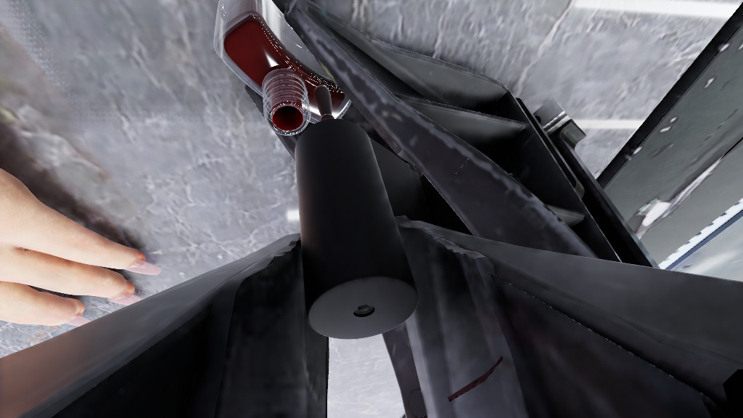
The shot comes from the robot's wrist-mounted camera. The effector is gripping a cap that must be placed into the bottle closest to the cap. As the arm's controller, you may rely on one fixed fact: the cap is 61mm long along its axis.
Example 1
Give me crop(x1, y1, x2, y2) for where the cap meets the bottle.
crop(250, 10, 420, 180)
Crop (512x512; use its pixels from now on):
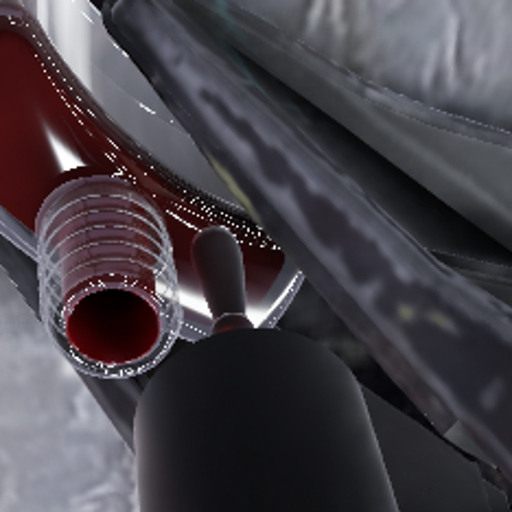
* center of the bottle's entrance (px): (113, 327)
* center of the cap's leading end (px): (214, 244)
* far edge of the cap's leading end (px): (215, 267)
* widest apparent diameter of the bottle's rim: 88 px
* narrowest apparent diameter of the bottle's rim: 71 px
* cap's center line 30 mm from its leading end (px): (257, 476)
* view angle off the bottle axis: 37 deg
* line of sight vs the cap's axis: 28 deg
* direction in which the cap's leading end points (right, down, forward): [-0.18, -0.69, 0.70]
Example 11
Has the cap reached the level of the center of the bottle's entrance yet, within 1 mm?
yes
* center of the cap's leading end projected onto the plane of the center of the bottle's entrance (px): (213, 238)
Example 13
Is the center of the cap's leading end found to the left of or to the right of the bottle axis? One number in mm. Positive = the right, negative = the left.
8.9
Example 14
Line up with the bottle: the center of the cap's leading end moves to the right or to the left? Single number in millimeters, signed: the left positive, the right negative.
8.9
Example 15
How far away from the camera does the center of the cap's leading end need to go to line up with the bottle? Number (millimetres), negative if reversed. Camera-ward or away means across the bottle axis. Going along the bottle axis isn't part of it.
7.9
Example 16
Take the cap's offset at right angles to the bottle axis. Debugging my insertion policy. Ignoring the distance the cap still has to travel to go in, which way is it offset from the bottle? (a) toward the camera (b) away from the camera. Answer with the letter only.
a
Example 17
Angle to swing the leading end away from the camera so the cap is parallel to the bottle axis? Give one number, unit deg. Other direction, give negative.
-6
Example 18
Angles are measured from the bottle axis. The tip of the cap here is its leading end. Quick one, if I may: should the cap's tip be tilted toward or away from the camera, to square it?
Toward
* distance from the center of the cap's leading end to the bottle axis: 11.9 mm
